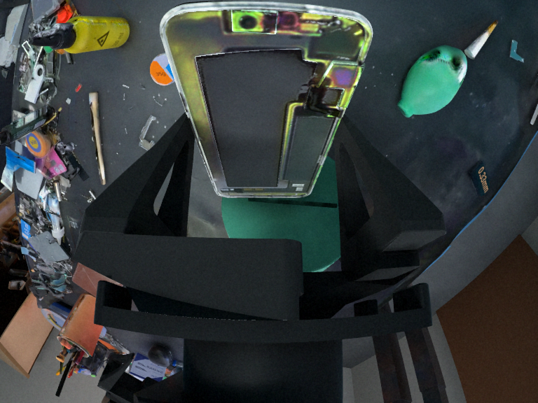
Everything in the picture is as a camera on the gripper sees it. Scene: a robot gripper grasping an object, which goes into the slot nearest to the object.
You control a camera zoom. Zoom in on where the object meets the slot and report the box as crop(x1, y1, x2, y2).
crop(150, 0, 440, 290)
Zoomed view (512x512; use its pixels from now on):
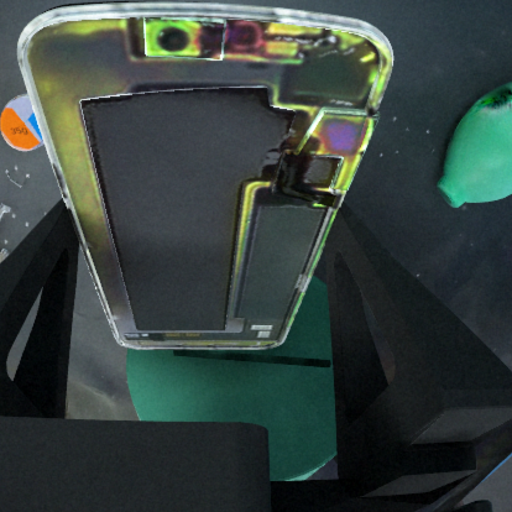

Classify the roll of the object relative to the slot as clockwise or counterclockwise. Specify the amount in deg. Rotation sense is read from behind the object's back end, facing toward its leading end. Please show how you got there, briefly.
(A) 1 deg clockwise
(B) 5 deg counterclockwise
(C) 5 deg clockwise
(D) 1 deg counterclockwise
Across its leading end, its midline runs from [133, 347] to [263, 348]
Matched to the slot, that would run from [134, 342] to [263, 353]
So it's rolled about 5° counterclockwise
Final answer: B

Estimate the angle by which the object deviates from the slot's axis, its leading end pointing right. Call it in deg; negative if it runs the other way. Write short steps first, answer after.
Leading end at [198, 347]
50 mm back along its center line: [201, 297]
If it were straight, that would be at [199, 290]
The difference has a component of 3.4 px right
At about 2.67 px/mm, that's 3.4 / 2.67 = 1.3 mm
Its back end leans asin(1.3 / 50) = 1° that way, so its leading end points left
Final answer: -1

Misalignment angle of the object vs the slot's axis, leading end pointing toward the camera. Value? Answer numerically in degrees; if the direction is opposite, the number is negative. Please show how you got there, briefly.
Leading end at [198, 347]
50 mm back along its center line: [201, 297]
If it were straight, that would be at [199, 290]
The difference has a component of 6.7 px toward the camera
At about 2.28 px/mm, that's 6.7 / 2.28 = 2.9 mm
Its back end leans asin(2.9 / 50) = 3° that way, so its leading end points away from the camera
Final answer: -3
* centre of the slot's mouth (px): [252, 357]
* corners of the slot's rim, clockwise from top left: [172, 347], [330, 360], [330, 367], [171, 355]
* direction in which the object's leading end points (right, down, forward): [-0.04, 0.36, 0.93]
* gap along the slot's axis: 8.0 mm
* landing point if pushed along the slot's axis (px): [198, 354]
